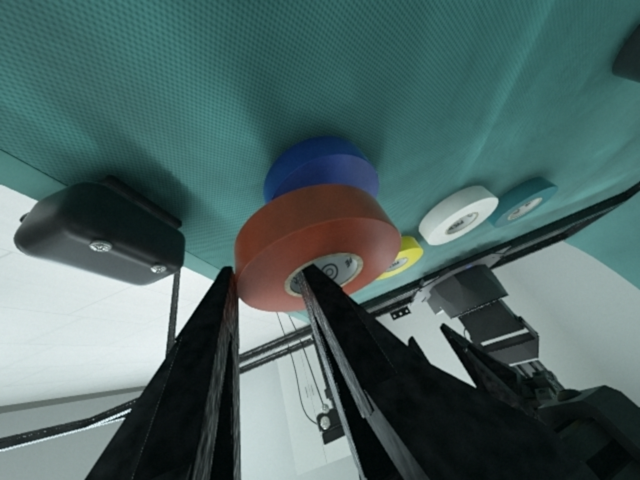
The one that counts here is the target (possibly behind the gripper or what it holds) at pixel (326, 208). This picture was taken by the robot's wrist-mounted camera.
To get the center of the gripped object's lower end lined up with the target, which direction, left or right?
right
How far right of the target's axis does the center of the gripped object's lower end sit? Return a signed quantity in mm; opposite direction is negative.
-15.0
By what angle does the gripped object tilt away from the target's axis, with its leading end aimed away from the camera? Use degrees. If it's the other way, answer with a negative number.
3
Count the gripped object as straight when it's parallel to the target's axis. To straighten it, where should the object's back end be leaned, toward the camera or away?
It should be leaned away from the camera.
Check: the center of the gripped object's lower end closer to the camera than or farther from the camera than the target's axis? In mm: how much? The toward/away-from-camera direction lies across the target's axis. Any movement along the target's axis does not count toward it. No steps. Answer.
10.8 mm closer
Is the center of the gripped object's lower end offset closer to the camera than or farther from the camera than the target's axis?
closer
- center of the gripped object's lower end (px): x=313, y=245
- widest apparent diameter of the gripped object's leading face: 153 px
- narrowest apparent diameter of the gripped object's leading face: 92 px
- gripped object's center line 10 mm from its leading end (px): x=319, y=261
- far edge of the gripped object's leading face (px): x=329, y=273
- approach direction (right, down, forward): [-0.32, -0.78, 0.54]
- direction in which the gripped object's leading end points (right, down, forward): [-0.29, -0.76, 0.58]
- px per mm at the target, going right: 1.6
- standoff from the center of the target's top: 28.7 mm
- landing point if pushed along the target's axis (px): x=299, y=207
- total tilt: 3 deg
